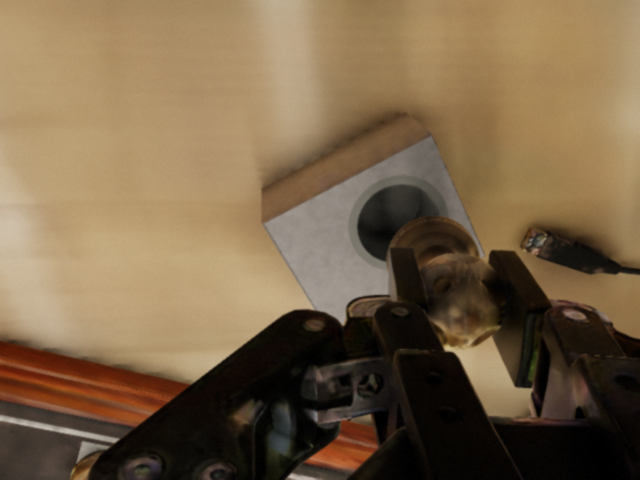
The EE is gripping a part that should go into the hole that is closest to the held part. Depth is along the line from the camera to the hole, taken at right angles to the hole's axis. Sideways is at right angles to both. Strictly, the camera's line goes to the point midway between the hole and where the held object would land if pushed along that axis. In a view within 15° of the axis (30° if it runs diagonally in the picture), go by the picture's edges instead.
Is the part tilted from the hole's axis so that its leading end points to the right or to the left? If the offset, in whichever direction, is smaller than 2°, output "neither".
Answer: neither
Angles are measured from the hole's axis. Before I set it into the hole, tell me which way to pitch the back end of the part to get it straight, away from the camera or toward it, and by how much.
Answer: Away from the camera by 13°
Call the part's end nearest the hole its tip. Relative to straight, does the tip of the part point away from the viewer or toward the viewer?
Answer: away
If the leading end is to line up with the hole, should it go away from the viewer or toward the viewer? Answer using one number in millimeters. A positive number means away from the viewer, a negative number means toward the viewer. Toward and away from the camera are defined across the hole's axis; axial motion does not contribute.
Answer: -6
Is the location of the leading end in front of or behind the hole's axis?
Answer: Behind
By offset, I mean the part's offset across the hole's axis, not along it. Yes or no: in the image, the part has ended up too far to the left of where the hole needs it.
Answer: No
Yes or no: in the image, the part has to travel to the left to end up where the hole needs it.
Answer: Yes
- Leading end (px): (431, 260)
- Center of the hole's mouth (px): (398, 224)
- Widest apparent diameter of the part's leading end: 92 px
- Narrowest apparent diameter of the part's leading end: 87 px
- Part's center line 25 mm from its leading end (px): (443, 280)
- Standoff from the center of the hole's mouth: 25 mm
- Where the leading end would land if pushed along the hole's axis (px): (413, 232)
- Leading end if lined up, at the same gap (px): (414, 251)
